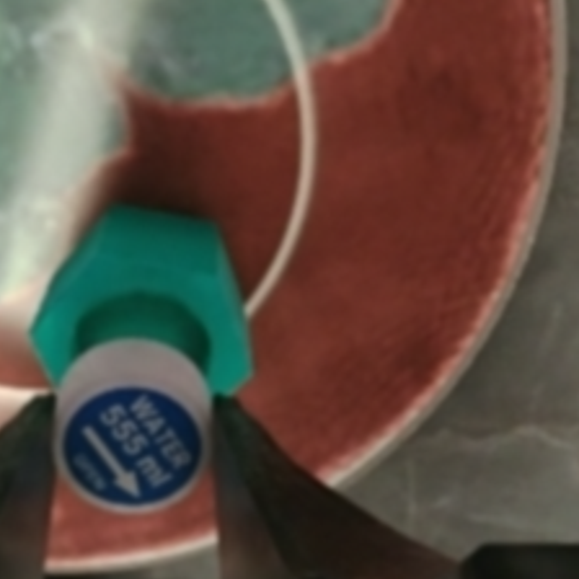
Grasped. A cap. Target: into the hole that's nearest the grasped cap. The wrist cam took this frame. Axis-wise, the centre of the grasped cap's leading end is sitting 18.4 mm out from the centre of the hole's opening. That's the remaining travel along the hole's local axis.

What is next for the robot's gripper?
Swing the cap's back end 3.1° to the left and 6.6° further from the camera, pivoting on its leading end. Shift the cap 2 mm nearer to the camera. Then slide it straight in.
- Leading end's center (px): [133, 409]
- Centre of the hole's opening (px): [140, 354]
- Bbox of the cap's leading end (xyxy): [56, 339, 210, 473]
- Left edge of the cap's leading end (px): [56, 400]
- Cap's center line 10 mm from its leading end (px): [132, 435]
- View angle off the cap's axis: 28.5°
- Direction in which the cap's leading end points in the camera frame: [0.00, -0.41, 0.91]
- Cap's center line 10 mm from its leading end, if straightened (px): [129, 440]
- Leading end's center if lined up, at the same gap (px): [133, 402]
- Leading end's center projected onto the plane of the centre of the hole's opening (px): [140, 361]
